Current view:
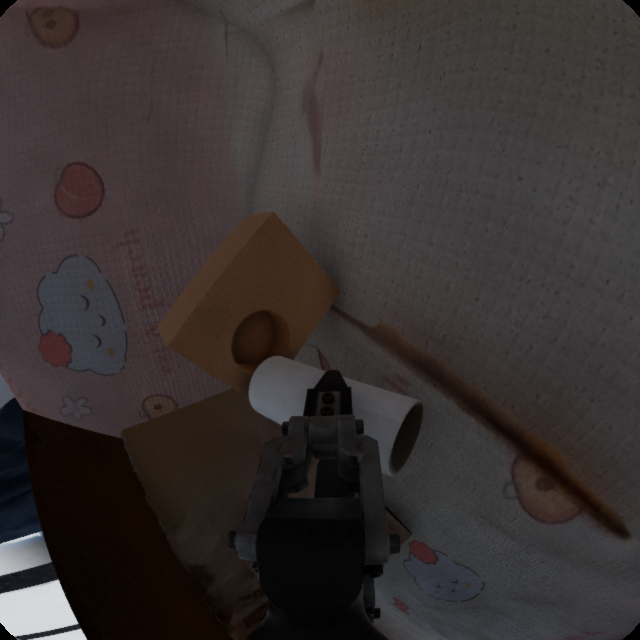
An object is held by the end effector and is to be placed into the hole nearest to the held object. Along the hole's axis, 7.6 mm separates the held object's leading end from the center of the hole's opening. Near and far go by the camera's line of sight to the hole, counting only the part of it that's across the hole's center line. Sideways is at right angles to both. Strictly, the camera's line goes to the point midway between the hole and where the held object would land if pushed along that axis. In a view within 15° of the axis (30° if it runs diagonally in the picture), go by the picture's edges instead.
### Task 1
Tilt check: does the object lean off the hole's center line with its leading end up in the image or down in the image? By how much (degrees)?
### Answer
9° down

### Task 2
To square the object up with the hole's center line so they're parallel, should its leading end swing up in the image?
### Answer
yes
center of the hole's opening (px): (262, 342)
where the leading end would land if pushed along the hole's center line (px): (266, 381)

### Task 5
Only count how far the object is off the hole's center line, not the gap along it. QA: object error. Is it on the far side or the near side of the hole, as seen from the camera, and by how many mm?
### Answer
Far side, 21.3 mm

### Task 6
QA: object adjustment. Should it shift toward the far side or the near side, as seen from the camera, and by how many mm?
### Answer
Near side, 21.3 mm
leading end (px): (272, 385)
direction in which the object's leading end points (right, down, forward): [-0.78, -0.16, 0.61]

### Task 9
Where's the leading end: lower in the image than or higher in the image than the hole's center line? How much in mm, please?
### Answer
20.0 mm lower
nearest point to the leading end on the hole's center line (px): (267, 346)

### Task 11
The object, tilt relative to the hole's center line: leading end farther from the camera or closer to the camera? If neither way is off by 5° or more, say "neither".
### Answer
closer

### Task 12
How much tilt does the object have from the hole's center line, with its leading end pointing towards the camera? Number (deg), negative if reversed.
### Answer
8
